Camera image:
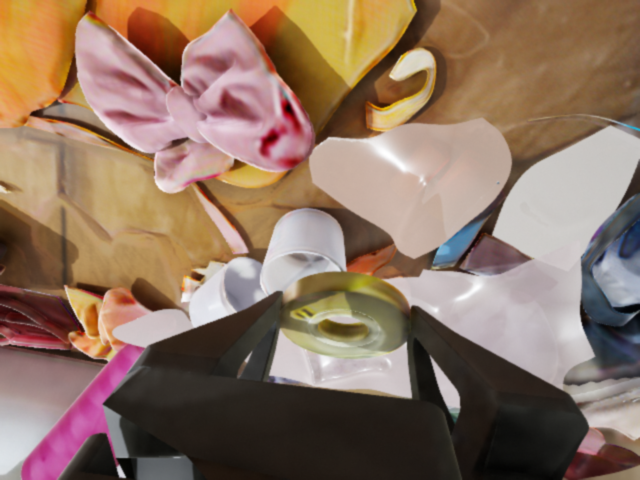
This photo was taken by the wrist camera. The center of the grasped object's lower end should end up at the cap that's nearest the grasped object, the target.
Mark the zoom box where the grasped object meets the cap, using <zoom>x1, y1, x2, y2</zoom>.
<zoom>240, 170, 520, 450</zoom>
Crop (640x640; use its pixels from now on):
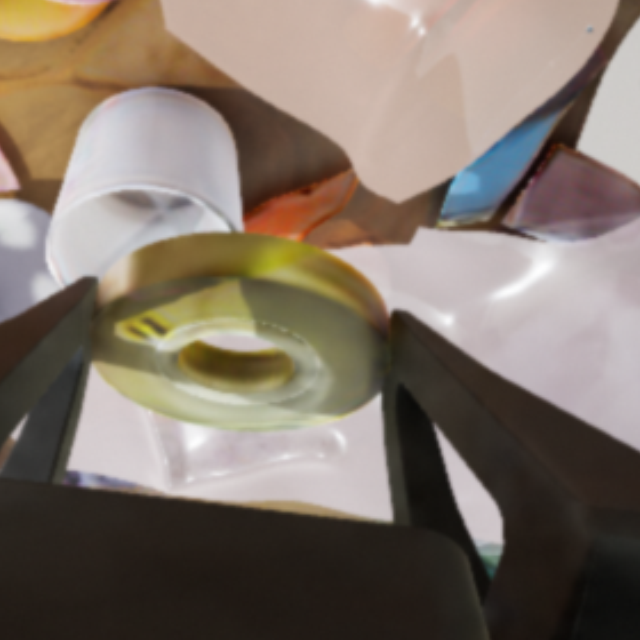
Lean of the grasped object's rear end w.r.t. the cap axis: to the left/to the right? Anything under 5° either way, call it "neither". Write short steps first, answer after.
Leading end at [239, 321]
10 mm back along its center line: [235, 366]
If it were straight, that would be at [239, 363]
The difference has a component of 3.2 px to the left
At about 5.3 px/mm, that's 3.2 / 5.3 = 0.6 mm
Its rear end leans asin(0.6 / 10) = 3° that way, so its leading end points to the right
Final answer: neither
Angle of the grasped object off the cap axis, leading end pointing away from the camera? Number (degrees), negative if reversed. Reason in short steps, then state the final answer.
Leading end at [239, 321]
10 mm back along its center line: [235, 366]
If it were straight, that would be at [239, 363]
The difference has a component of 3.9 px further from the camera
At about 3.21 px/mm, that's 3.9 / 3.21 = 1.2 mm
Its rear end leans asin(1.2 / 10) = 7° that way, so its leading end points nearer to the camera
Final answer: -7
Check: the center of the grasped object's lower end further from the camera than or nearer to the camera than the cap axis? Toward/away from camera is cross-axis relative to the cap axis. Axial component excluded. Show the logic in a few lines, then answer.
Leading end at [239, 321], cap at [145, 260]
Gap along the axis ≈ 17.7 mm
Pushed straight on, it lands at [238, 255]
Its miss has a component of 8.8 px nearer to the camera
Scale that way ≈ 3.19 px/mm
Offset = 8.8 / 3.19 = 2.8 mm
Final answer: Nearer
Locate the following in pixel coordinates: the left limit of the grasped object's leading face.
[94, 306]
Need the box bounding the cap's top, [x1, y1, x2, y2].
[45, 185, 245, 324]
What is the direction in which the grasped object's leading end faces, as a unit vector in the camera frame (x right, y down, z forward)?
[0.11, -0.73, 0.68]
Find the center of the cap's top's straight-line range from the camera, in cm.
17.7 cm
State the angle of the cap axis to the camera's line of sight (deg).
47°
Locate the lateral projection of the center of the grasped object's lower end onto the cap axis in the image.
[138, 325]
